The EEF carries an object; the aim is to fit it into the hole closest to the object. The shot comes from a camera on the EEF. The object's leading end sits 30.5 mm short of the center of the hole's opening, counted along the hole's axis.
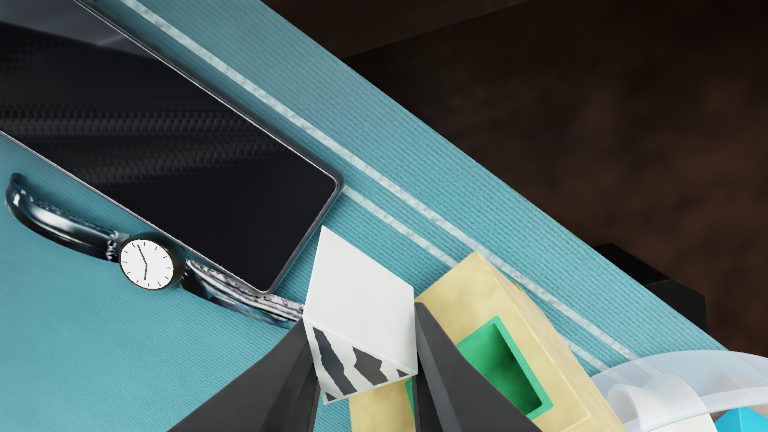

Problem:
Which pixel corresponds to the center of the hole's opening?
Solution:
(466, 392)

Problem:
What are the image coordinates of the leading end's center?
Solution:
(369, 345)

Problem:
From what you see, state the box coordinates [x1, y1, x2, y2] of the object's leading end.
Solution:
[324, 287, 419, 405]

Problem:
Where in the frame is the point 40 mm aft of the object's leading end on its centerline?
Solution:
(269, 295)

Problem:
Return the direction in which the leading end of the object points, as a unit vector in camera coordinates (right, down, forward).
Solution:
[0.68, 0.54, 0.50]

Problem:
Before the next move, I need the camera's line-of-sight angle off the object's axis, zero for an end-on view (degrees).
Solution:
50.8°

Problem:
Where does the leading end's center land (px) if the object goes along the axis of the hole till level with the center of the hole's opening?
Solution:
(424, 373)

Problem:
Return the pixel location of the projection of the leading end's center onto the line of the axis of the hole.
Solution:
(409, 362)

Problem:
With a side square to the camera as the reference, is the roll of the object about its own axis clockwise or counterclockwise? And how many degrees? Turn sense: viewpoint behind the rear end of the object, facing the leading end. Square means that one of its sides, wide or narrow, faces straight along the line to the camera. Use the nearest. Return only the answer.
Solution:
counterclockwise, 33.5°

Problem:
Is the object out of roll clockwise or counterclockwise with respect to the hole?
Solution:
clockwise

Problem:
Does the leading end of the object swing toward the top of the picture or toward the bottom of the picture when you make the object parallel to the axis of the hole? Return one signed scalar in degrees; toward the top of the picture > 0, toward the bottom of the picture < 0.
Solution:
-0.2

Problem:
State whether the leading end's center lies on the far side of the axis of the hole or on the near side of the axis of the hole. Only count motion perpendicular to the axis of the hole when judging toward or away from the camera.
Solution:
far side

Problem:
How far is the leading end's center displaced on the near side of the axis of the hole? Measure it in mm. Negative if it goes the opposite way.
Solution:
-19.6

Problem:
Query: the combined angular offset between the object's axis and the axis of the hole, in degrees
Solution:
0.2°
